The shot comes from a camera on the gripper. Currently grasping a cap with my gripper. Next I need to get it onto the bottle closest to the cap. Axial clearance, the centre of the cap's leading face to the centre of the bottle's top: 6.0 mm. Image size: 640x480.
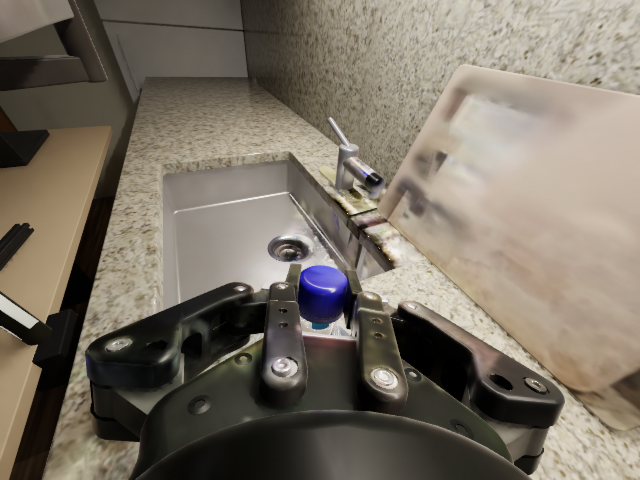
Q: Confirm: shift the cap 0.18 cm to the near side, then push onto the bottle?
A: Not yet. Swing the cap's tail end 16 degrees to the near side, pivoting on its bottom. Then make that move, and guide it straight on.
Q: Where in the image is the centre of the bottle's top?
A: [318, 314]
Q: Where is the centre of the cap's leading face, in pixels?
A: [320, 306]
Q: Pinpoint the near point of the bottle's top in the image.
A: [315, 332]
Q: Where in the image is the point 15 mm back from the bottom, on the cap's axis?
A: [322, 287]
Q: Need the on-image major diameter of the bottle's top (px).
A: 39
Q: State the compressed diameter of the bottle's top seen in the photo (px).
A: 34
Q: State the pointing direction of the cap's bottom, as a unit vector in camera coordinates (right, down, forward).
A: [-0.09, 0.90, 0.43]
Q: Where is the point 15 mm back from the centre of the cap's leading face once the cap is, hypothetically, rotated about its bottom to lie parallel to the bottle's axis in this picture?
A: [321, 292]
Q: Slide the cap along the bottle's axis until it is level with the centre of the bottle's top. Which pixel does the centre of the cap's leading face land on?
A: [319, 311]
